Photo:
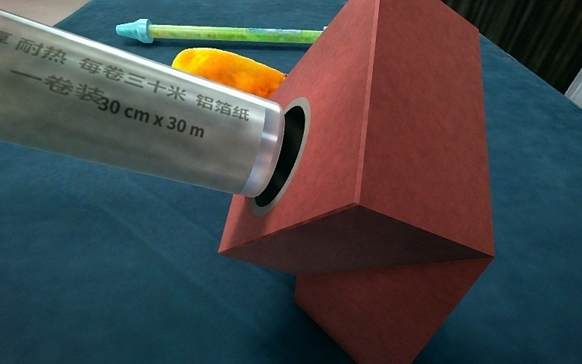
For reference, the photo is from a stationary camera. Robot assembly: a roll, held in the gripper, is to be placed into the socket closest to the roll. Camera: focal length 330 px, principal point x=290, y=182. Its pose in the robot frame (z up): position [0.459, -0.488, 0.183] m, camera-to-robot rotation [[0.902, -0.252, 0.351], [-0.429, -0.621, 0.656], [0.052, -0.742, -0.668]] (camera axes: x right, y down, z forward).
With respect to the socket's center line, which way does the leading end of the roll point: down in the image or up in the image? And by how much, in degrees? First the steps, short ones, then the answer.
Leading end at x=267, y=151
50 mm back along its center line: x=133, y=113
If it were straight, that would be at x=137, y=98
The difference has a component of 15.6 px down in the image
At about 2.9 px/mm, that's 15.6 / 2.9 = 5.4 mm
Its rear end leans asin(5.4 / 50) = 6° that way, so its leading end points up in the image
=> 6° up
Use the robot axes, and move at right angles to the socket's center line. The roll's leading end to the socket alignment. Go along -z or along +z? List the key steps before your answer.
Move down in the image ≈ 0.1 mm, along [-0.55, -0.38, -0.74]
Move farther from the camera ≈ -3.9 mm, along [0.09, 0.86, -0.50]
z: 0.1 × -0.74 + -3.9 × -0.5 = 1.9 mm
=> +z
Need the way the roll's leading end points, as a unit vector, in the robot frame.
[0.88, -0.32, -0.35]
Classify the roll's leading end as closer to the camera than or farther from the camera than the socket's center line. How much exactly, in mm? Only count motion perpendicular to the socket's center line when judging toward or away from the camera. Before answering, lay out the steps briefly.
Leading end at x=267, y=151, socket at x=277, y=155
Gap along the axis ≈ 3.0 mm
Pushed straight in, it lands at x=274, y=154
Its miss has a component of 2.9 px farther from the camera
Scale that way ≈ 0.75 px/mm
Offset = 2.9 / 0.75 = 3.9 mm
=> 3.9 mm farther
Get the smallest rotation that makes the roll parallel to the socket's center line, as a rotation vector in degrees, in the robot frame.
[1, 6, -2]
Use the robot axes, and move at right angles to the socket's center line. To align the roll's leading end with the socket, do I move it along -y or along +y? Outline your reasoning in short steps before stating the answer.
Move down in the image ≈ 0.1 mm, along [-0.55, -0.38, -0.74]
Move farther from the camera ≈ -3.9 mm, along [0.09, 0.86, -0.50]
y: 0.1 × -0.38 + -3.9 × 0.86 = -3.4 mm
=> -y
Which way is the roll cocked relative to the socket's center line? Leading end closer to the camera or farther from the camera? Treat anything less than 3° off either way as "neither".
neither
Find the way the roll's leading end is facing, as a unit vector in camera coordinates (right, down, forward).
[0.91, 0.23, 0.34]
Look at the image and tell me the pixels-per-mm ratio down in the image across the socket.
2.6
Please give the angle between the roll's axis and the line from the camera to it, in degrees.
76
